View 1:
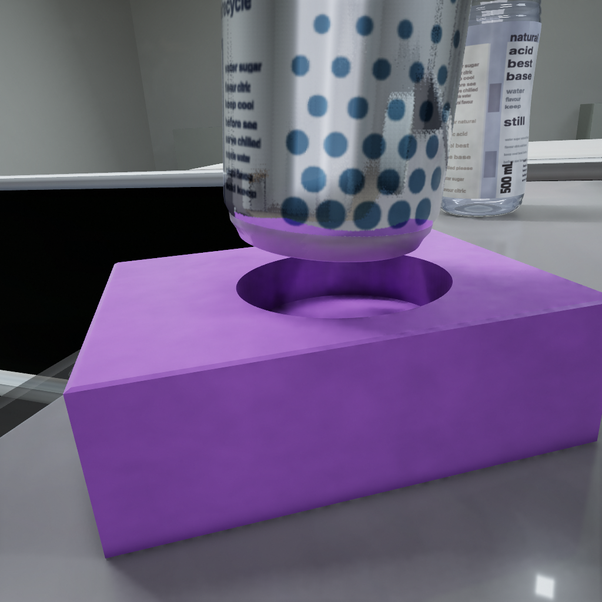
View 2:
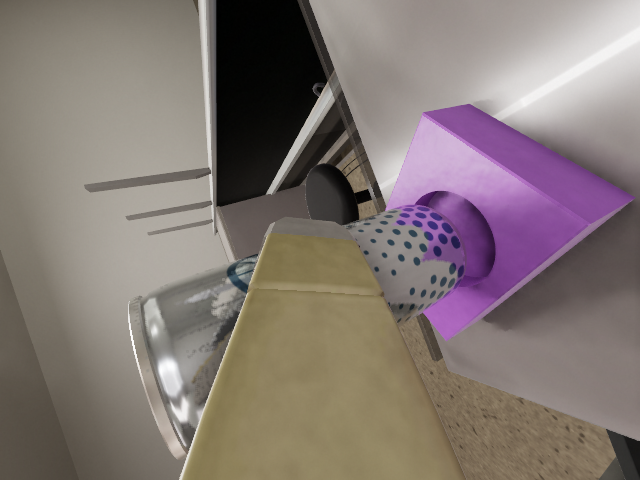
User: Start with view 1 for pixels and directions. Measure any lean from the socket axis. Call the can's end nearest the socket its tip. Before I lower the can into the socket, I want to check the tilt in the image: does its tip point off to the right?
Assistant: No
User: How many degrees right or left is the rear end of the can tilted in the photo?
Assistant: 6° right.
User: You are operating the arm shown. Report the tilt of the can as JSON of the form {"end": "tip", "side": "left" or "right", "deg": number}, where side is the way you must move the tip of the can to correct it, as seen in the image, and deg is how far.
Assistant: {"end": "tip", "side": "right", "deg": 6}
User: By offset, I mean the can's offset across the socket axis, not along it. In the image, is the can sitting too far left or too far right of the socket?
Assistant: Left
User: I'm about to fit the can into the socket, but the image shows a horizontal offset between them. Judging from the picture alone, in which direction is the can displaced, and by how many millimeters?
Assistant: Left, 3.1 mm.
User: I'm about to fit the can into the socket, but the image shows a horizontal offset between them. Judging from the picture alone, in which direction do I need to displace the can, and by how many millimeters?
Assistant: Right, 3.1 mm.
